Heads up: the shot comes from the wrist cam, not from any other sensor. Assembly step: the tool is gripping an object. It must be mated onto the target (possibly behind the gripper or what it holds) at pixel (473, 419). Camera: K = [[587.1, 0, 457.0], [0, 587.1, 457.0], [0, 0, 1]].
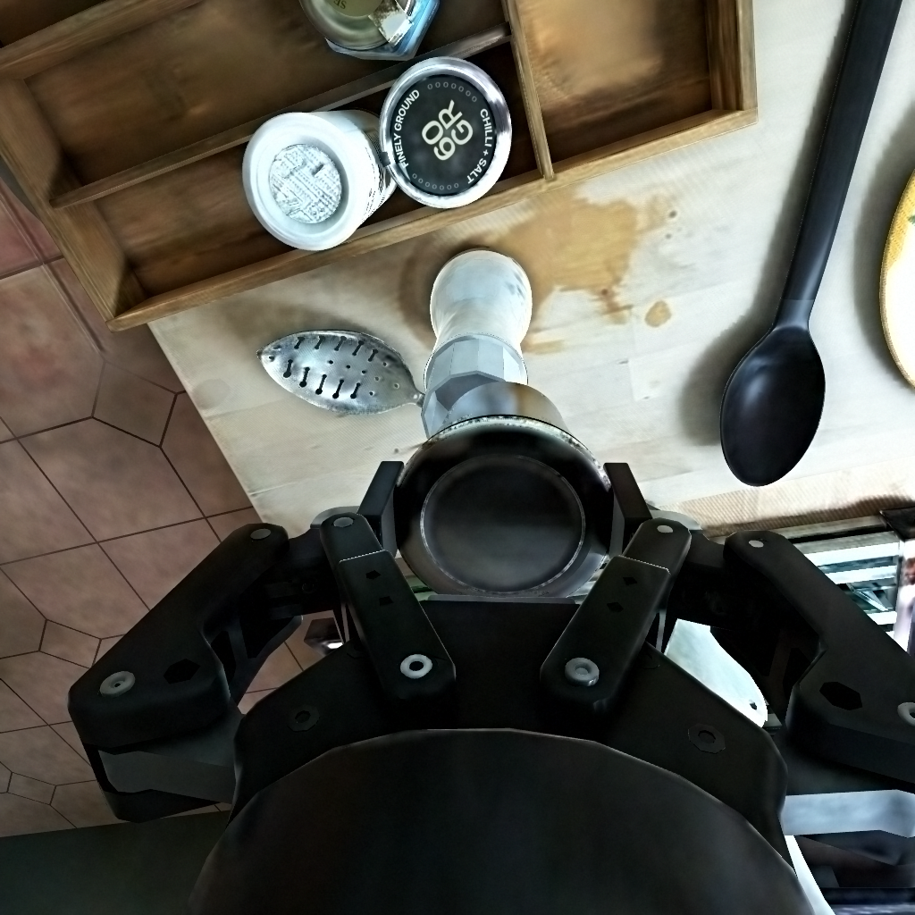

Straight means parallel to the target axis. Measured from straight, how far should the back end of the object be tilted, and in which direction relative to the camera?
6°, away from the camera
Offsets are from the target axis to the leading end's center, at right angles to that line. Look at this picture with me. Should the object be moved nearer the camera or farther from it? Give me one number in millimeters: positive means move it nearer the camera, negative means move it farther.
+2 mm
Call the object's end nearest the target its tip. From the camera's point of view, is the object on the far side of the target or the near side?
The far side
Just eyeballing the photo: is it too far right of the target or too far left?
It's too far right.
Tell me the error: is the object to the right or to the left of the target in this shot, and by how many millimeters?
To the right, 12 millimeters
